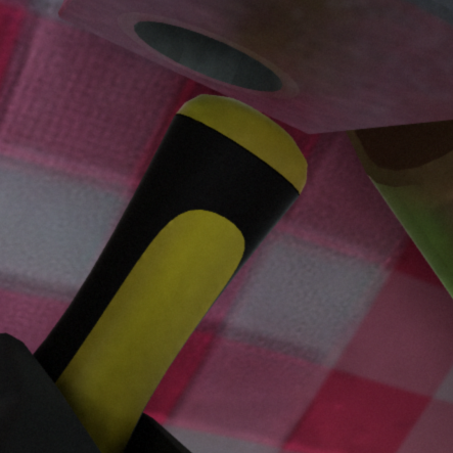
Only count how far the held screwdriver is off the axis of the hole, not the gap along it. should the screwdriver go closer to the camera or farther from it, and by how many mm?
closer to the camera, 2.8 mm
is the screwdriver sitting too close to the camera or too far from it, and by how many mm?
too far from the camera, 2.8 mm
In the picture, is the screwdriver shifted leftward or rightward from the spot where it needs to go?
It's shifted rightward.
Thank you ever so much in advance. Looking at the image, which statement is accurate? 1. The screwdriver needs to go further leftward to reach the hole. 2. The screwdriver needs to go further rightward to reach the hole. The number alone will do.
1
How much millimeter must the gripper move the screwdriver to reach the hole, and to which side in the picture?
8.9 mm to the left
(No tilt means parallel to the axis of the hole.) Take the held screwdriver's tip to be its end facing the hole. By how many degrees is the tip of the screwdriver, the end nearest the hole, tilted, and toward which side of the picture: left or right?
11° to the right
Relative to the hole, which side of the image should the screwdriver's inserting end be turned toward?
Left
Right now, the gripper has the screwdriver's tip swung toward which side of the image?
Right
